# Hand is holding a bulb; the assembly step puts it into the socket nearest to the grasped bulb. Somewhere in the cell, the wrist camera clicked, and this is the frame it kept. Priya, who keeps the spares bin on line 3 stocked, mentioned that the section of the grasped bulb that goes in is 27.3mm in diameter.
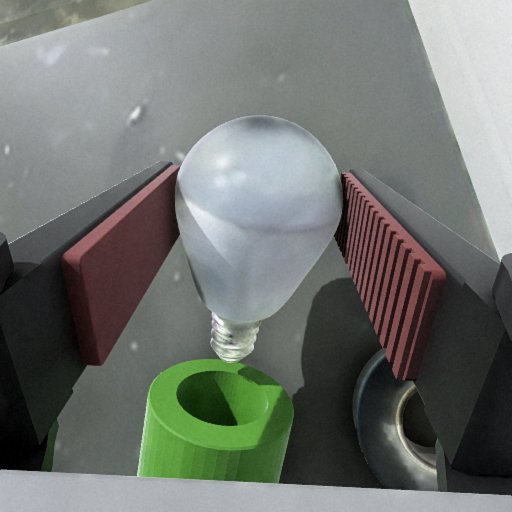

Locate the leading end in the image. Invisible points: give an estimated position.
[229, 359]
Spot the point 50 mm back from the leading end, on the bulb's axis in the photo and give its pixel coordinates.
[251, 234]
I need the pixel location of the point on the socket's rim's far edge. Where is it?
[227, 371]
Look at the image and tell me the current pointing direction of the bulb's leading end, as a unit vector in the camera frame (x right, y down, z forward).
[-0.17, 0.93, 0.33]
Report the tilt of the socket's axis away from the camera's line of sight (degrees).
57°
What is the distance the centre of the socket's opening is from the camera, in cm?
13.5 cm
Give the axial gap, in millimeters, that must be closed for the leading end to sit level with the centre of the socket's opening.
6.1 mm
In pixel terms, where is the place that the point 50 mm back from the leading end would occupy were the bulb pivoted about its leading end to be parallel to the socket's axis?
[252, 231]
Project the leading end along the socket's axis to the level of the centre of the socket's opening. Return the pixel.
[226, 373]
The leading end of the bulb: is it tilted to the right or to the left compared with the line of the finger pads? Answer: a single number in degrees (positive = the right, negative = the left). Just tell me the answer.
-8
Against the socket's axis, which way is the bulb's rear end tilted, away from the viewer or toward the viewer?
Toward
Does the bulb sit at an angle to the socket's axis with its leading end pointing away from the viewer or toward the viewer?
Away
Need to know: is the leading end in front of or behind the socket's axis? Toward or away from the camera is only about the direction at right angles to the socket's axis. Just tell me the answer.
Behind
